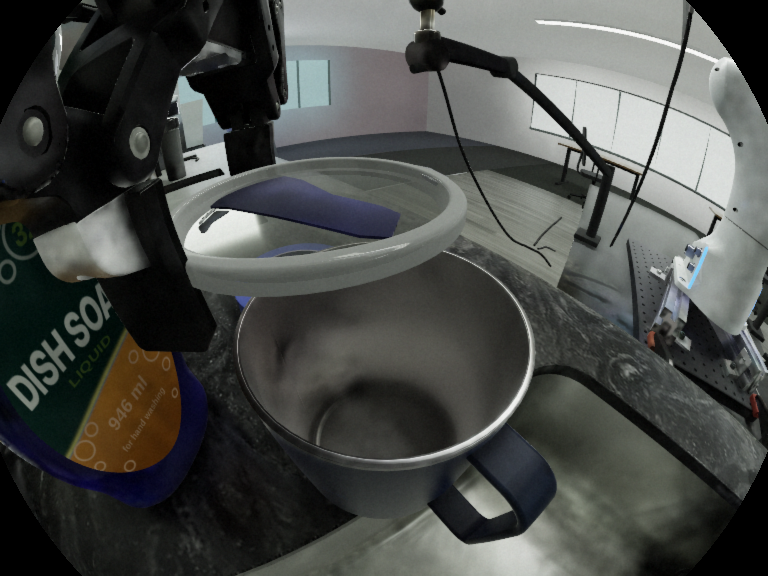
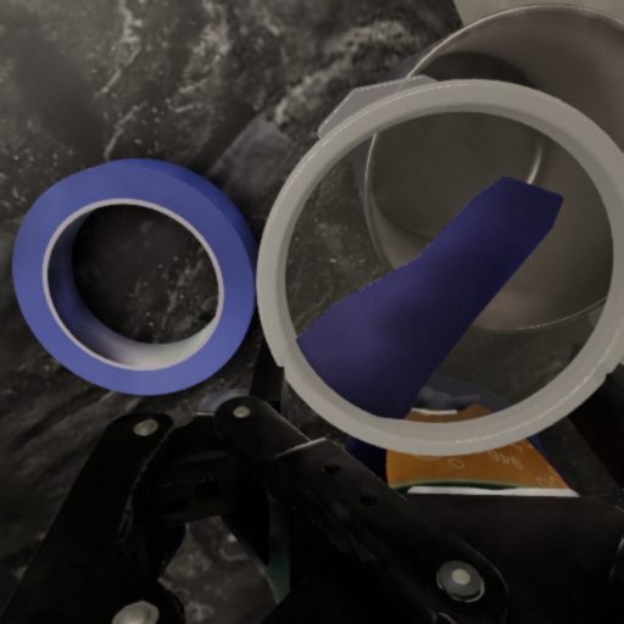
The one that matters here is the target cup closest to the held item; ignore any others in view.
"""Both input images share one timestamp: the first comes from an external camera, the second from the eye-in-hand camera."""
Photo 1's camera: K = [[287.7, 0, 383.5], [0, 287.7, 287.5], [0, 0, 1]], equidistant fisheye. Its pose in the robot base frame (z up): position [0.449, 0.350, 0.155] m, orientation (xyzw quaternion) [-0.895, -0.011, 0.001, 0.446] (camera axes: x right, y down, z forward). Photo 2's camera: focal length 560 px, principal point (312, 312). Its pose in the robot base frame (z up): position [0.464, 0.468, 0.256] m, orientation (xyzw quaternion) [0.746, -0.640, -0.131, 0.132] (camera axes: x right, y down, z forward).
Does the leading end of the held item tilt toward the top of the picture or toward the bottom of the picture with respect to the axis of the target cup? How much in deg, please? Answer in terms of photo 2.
0°
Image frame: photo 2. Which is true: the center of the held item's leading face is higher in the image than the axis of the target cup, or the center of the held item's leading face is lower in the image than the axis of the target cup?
lower
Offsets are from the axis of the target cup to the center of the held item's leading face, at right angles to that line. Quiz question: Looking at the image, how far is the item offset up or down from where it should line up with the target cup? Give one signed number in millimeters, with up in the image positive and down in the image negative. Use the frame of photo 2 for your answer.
-22 mm
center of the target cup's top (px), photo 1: (384, 312)
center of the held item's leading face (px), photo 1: (306, 205)
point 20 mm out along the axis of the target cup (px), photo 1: (385, 250)
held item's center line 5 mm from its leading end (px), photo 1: (305, 190)
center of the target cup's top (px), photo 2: (526, 186)
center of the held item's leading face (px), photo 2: (438, 288)
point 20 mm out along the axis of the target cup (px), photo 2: (553, 199)
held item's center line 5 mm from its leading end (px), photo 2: (442, 295)
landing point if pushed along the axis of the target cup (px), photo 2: (423, 262)
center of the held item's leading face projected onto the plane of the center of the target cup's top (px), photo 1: (314, 267)
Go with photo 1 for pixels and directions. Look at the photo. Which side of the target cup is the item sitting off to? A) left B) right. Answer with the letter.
A
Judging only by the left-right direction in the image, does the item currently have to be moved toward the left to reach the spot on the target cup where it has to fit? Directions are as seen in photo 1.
No
